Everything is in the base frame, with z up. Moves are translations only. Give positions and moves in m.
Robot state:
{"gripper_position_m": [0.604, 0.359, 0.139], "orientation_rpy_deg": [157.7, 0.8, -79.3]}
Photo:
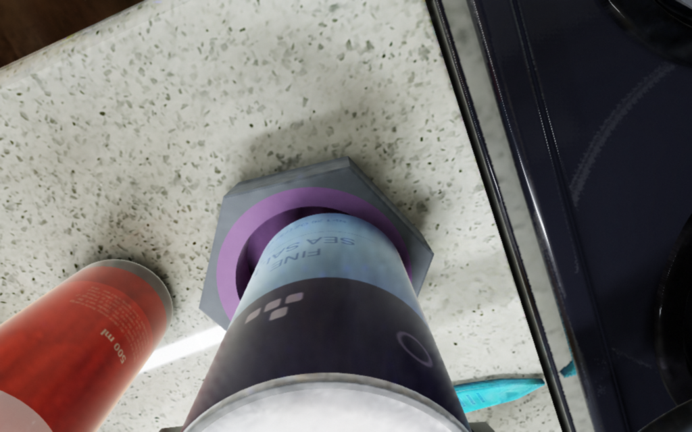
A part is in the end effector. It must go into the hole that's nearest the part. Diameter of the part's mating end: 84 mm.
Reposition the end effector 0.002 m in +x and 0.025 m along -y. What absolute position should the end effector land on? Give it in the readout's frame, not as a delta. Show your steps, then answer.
Now at [0.604, 0.359, 0.139]
Move by [0.002, -0.025, 0.000]
x: 0.604 + 0.002 = 0.606
y: 0.359 - 0.025 = 0.334
z: 0.139 + 0.000 = 0.139
=> [0.606, 0.334, 0.139]
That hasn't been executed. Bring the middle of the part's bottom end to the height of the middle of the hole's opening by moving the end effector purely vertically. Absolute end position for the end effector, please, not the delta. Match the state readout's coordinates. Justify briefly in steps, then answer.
Now at [0.604, 0.359, 0.139]
Move by [0.000, 0.000, -0.002]
x: 0.604 + 0.000 = 0.604
y: 0.359 + 0.000 = 0.359
z: 0.139 - 0.002 = 0.137
=> [0.604, 0.359, 0.137]
